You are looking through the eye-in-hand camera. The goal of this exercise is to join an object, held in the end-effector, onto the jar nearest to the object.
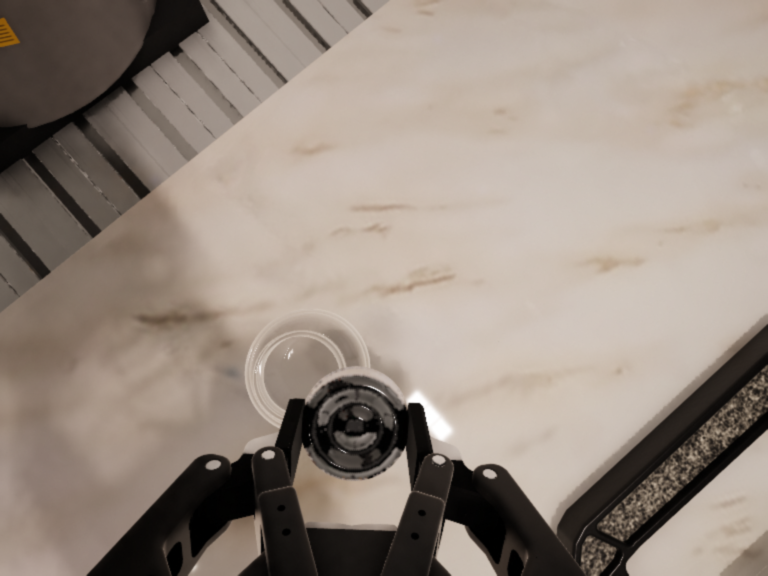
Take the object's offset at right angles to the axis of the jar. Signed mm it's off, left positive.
-29.5 mm
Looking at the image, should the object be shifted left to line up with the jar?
Yes
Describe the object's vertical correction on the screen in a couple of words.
Move it up
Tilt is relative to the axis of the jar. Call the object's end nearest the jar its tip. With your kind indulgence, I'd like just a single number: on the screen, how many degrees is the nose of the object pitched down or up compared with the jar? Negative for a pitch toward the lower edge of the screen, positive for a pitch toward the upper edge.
+8.9°
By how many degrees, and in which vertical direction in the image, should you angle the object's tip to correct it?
8.9° down
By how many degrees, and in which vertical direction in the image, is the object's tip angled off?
8.9° up
